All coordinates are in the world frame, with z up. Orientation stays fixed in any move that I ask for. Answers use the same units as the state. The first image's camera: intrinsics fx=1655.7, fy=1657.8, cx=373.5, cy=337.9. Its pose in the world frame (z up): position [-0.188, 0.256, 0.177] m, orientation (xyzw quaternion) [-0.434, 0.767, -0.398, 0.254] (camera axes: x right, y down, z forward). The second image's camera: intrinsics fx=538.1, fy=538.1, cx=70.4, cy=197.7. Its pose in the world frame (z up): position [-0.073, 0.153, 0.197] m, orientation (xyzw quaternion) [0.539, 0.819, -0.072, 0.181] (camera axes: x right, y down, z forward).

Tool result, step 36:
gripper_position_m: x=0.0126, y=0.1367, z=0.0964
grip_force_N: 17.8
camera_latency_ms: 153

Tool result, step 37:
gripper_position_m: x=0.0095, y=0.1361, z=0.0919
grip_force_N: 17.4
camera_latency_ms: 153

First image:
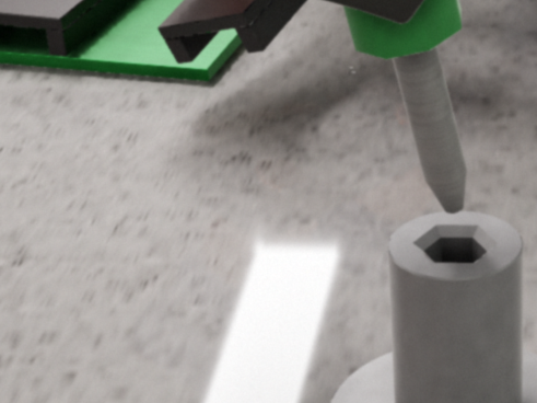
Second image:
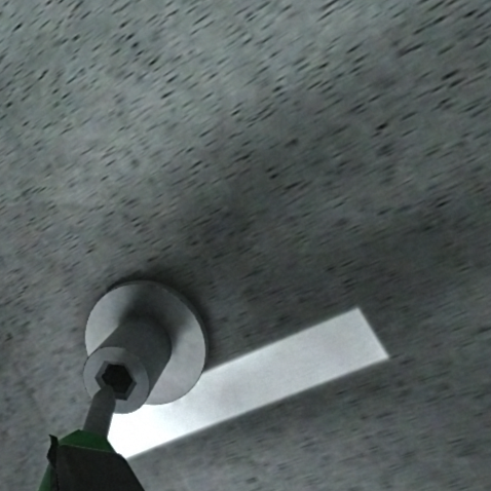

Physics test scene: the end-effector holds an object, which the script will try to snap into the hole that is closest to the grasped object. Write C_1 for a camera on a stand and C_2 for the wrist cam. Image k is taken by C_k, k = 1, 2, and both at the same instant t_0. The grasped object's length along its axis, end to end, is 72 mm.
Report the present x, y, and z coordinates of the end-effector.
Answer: x=0.0095, y=0.1361, z=0.0919
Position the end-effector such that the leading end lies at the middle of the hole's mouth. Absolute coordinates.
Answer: x=0.0089, y=0.1365, z=0.0860
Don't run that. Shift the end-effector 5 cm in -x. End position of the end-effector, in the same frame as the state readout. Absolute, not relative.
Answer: x=-0.0405, y=0.1361, z=0.0919
